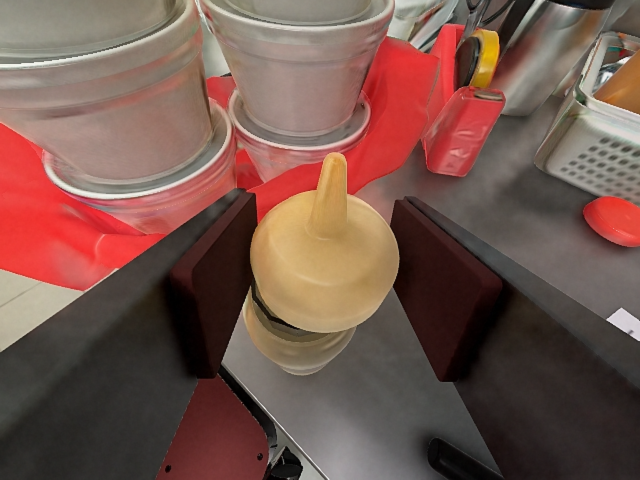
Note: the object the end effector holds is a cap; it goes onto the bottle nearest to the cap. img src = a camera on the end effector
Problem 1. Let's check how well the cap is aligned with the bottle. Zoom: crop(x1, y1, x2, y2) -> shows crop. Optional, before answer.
crop(170, 80, 490, 400)
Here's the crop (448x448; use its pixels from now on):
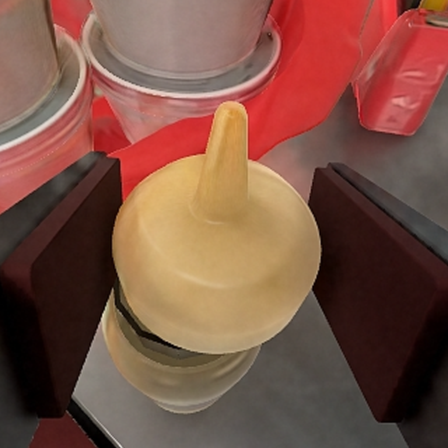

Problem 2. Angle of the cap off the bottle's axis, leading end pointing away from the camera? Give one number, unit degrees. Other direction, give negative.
-6

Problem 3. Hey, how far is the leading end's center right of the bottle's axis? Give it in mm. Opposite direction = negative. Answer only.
6.7

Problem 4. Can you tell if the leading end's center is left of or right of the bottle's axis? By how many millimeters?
Right, 6.7 mm
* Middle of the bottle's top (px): (185, 273)
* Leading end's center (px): (213, 262)
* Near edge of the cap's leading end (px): (210, 356)
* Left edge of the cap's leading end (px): (122, 256)
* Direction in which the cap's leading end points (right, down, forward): [-0.05, 0.60, 0.80]
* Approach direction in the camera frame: [-0.05, 0.52, 0.85]
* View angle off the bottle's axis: 23°
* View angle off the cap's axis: 31°
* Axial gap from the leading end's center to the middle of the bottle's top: 7.5 mm
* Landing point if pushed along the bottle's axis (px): (211, 274)
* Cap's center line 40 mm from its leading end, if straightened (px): (233, 133)
